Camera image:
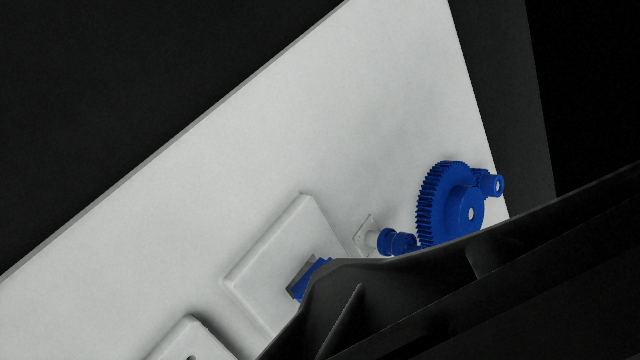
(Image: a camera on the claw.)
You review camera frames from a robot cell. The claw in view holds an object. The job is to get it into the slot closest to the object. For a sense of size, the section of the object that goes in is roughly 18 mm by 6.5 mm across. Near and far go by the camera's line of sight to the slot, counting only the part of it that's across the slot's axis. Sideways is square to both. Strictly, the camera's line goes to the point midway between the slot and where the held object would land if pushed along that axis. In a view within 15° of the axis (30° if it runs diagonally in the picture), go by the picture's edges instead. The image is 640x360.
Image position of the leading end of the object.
[310, 278]
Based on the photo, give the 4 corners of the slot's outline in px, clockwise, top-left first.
[313, 252], [321, 264], [293, 300], [285, 288]
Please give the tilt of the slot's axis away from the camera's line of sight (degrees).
45
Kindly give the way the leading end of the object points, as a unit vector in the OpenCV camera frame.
[-0.39, -0.03, 0.92]
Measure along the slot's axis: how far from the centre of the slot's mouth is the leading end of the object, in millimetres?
4.2 mm
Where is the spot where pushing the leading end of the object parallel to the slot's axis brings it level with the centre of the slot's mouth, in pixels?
[303, 275]
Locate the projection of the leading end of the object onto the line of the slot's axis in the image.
[310, 278]
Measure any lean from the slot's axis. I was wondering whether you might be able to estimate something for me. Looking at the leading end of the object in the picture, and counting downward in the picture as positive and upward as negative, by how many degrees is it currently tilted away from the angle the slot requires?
-6°
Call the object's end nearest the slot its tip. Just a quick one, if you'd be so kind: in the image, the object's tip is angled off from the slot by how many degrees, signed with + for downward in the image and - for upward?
-6°
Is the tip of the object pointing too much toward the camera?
No
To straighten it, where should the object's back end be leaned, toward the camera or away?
It should be leaned away from the camera.
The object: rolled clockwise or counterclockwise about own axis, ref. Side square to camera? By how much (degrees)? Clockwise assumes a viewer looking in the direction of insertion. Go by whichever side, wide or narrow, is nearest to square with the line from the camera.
11 degrees clockwise
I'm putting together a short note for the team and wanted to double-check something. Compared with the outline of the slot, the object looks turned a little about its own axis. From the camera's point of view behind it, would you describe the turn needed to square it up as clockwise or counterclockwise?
Clockwise
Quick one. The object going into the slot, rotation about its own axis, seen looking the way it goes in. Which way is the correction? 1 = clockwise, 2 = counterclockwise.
1
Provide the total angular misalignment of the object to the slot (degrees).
21
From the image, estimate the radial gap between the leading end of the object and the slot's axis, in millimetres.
0.3
